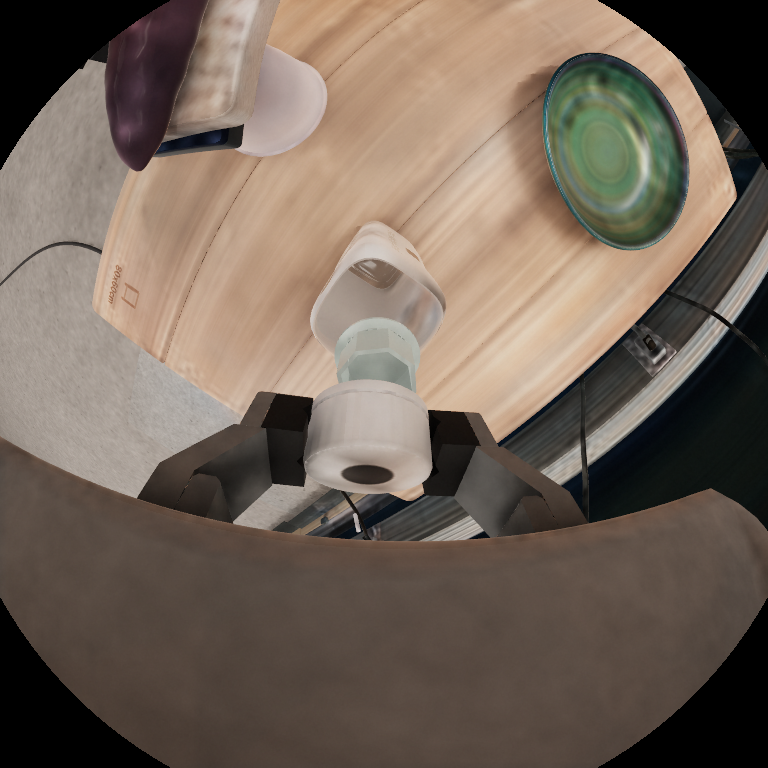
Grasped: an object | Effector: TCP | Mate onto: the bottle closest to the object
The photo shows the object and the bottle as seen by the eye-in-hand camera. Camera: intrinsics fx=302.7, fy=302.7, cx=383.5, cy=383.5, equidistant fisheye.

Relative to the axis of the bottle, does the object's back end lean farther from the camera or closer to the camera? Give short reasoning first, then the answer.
Leading end at (369, 415)
10 mm back along its center line: (368, 448)
If it were straight, that would be at (368, 442)
The difference has a component of 7.5 px farther from the camera
At about 2.73 px/mm, that's 7.5 / 2.73 = 2.7 mm
Its back end leans asin(2.7 / 10) = 16° that way, so its leading end points closer to the camera
=> farther
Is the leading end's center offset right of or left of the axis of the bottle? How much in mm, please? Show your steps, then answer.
Leading end at (369, 415), bottle at (377, 383)
Gap along the axis ≈ 16.3 mm
Pushed straight on, it lands at (370, 381)
Its miss has a component of 6.6 px left
Scale that way ≈ 3.17 px/mm
Offset = 6.6 / 3.17 = 2.1 mm
=> left, 2.1 mm
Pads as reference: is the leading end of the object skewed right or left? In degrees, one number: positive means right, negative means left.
0
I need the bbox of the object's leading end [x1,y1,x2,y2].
[311, 378, 427, 443]
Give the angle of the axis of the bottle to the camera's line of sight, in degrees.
35°
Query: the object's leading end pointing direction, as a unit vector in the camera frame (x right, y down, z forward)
[0.01, -0.78, 0.63]
